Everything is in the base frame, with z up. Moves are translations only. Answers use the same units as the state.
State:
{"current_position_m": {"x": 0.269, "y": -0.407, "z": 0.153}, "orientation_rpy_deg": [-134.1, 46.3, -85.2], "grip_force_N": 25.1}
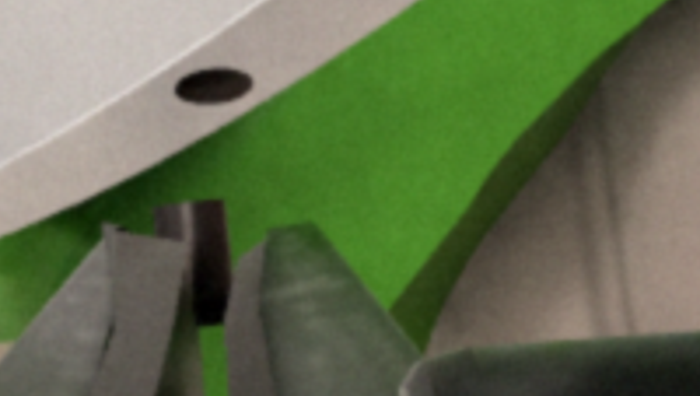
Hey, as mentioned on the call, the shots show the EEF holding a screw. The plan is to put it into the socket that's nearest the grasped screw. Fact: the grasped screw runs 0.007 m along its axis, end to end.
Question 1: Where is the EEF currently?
{"x": 0.269, "y": -0.407, "z": 0.153}
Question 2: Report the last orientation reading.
[-134.1, 46.3, -85.2]
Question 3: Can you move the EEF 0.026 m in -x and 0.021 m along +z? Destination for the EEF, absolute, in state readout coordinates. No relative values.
{"x": 0.243, "y": -0.407, "z": 0.174}
